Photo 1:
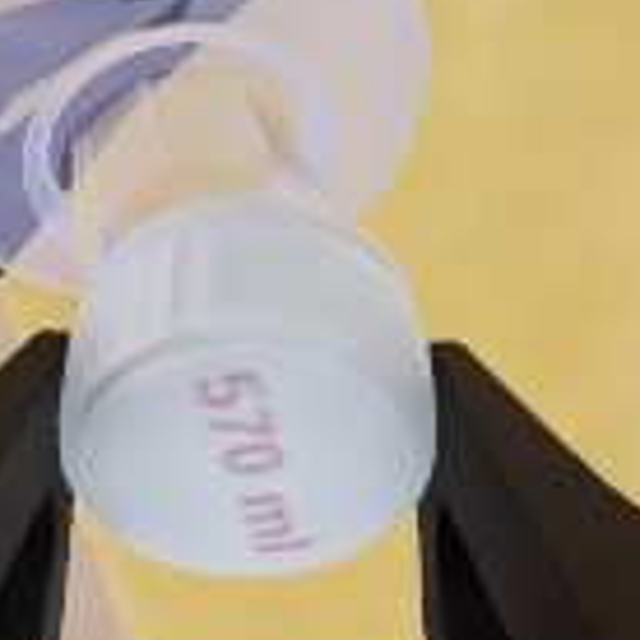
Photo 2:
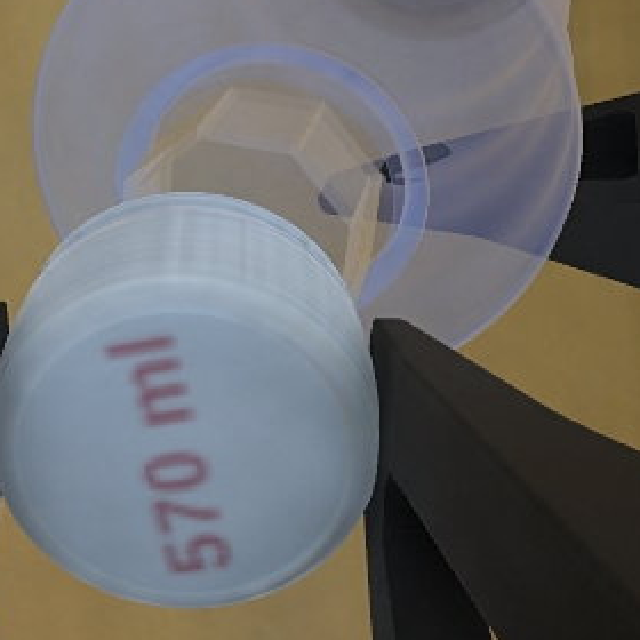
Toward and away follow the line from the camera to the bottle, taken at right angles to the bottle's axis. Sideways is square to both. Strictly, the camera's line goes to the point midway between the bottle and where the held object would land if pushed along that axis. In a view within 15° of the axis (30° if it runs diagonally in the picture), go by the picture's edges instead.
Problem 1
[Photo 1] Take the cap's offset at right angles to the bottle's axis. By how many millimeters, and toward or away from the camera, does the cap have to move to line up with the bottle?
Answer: 3 mm away from the camera.

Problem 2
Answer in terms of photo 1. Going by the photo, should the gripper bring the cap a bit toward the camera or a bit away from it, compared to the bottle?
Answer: A bit away from the camera, 3 mm.

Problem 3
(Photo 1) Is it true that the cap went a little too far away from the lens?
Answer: No

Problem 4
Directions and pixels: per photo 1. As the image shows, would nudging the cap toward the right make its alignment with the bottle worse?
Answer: Yes

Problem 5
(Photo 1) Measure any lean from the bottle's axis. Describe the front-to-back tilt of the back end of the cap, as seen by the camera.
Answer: Leaning toward the camera

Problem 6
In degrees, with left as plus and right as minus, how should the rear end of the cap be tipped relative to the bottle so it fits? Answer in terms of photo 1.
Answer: -12°
